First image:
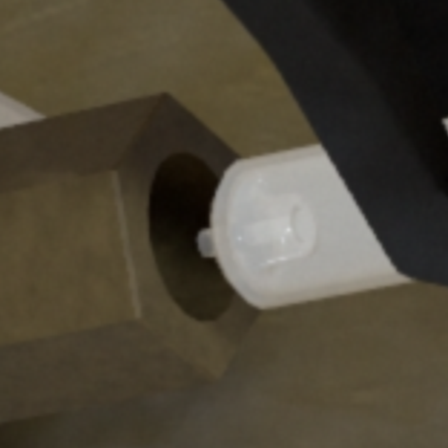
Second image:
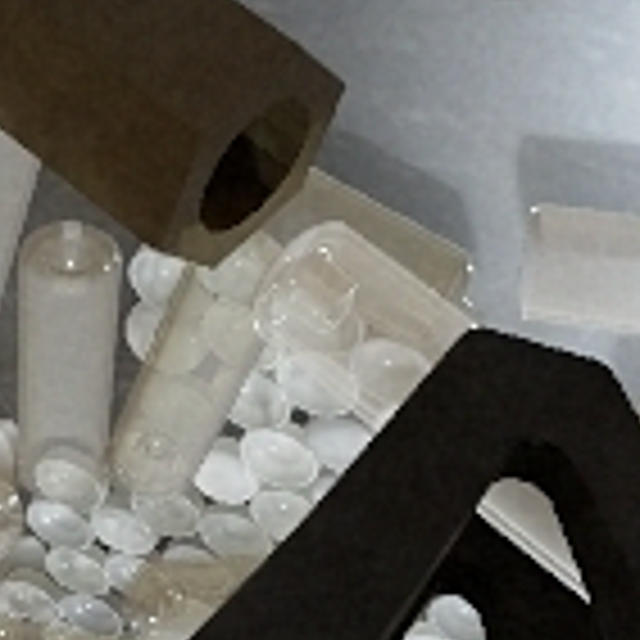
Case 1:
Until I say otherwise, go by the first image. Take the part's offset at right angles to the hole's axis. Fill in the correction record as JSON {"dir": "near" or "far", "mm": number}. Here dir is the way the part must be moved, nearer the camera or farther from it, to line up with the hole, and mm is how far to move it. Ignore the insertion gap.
{"dir": "far", "mm": 6.7}

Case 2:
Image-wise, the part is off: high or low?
Low
